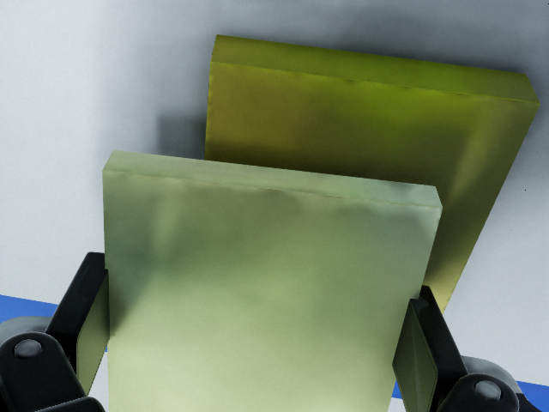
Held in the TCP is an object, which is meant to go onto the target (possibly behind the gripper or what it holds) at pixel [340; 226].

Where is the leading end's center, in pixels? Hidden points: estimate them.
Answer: (260, 296)
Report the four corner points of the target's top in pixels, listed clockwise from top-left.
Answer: (208, 60), (543, 102), (431, 341), (192, 316)
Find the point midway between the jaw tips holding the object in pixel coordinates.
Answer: (260, 283)
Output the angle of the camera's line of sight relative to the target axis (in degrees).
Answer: 43°
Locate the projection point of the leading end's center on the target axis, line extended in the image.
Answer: (343, 272)
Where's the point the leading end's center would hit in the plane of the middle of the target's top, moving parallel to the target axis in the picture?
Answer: (263, 250)
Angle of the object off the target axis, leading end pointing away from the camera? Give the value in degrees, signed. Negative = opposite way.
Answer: 12
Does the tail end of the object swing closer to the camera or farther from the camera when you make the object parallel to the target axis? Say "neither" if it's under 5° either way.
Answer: Farther
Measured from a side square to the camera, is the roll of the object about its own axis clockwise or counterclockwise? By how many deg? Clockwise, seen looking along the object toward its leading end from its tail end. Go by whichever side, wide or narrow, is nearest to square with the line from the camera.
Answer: Clockwise, 4°
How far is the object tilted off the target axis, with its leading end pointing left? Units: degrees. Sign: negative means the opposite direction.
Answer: 1
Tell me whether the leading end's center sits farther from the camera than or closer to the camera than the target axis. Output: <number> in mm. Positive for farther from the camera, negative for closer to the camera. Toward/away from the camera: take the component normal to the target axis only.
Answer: 9.5
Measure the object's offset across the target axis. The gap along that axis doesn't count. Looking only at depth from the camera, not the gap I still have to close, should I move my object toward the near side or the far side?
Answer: Toward the near side.
